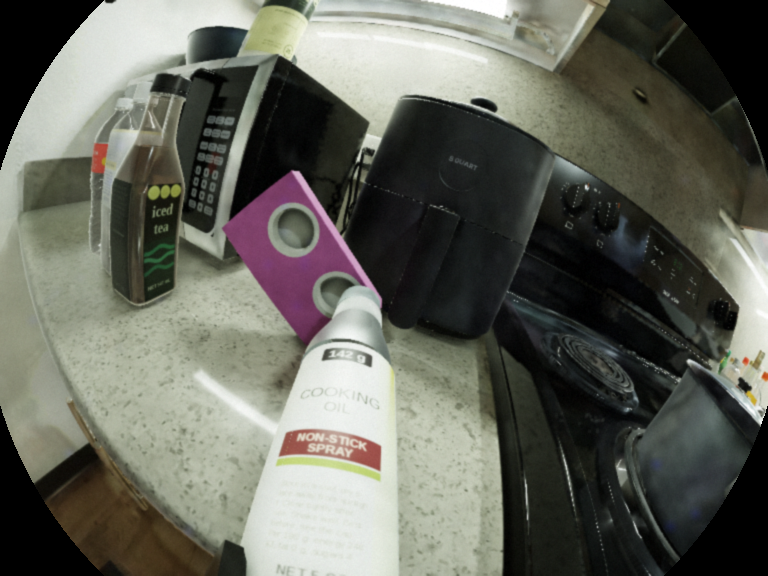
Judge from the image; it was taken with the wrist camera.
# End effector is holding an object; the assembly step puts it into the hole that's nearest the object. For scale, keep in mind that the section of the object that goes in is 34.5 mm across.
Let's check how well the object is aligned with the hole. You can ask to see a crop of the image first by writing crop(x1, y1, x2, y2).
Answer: crop(230, 220, 430, 420)
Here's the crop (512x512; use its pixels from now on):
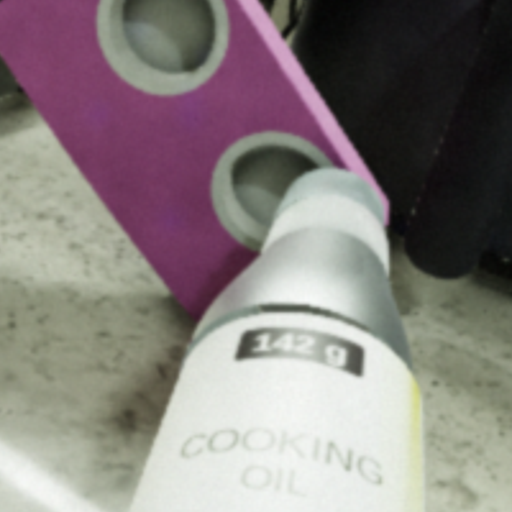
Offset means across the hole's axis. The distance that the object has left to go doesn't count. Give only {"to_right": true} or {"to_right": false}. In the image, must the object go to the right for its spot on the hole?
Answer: {"to_right": false}
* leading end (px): (333, 213)
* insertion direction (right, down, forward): [0.01, -0.36, 0.93]
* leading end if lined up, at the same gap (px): (272, 206)
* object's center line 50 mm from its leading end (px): (316, 303)
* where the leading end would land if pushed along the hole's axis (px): (335, 203)
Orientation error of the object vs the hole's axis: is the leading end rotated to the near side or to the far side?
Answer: near side
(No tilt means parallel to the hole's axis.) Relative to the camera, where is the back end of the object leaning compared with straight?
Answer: Away from the camera
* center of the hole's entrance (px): (276, 196)
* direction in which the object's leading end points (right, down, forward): [0.01, -0.42, 0.91]
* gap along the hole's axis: 0.80 cm
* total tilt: 3°
